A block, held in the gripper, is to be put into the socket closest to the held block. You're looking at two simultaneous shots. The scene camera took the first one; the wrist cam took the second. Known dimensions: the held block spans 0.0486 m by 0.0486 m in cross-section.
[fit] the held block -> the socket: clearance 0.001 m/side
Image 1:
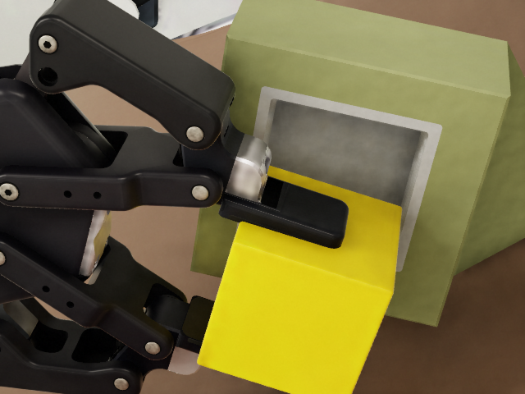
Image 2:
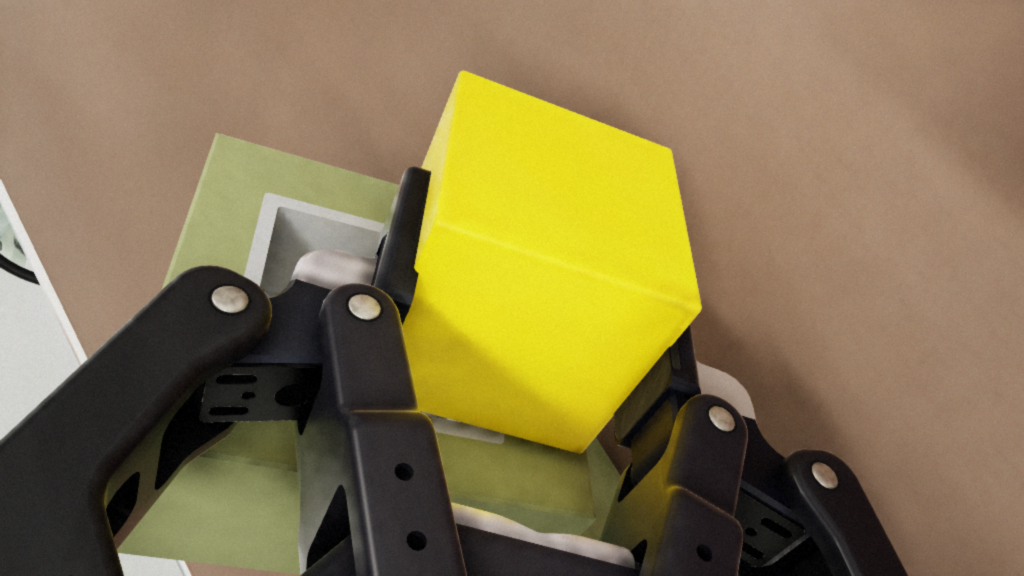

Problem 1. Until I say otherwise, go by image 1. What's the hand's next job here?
Roll the block 6° counterclockwise, as seen from its back end. Shift the block 3 mm right and 24 mm toward the camera. Then slide it straight in.
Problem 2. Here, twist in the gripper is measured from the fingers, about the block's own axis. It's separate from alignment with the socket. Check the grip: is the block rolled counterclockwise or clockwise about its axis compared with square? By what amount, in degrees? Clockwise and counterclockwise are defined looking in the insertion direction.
Counterclockwise, 1°
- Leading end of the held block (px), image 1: (311, 242)
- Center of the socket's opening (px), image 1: (334, 182)
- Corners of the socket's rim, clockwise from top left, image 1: (271, 98), (429, 132), (393, 261), (247, 228)
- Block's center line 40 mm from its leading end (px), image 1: (295, 313)
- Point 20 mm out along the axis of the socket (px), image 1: (327, 215)
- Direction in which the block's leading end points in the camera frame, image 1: [0.16, -0.50, 0.85]
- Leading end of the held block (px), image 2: (481, 339)
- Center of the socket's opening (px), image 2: (377, 310)
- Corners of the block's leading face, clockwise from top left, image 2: (393, 236), (576, 295), (582, 456), (358, 396)
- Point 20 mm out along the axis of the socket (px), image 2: (404, 248)
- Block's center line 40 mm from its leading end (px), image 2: (554, 212)
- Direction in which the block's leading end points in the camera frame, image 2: [-0.38, 0.66, 0.65]
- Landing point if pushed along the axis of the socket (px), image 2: (478, 344)
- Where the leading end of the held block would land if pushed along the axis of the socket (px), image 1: (311, 239)
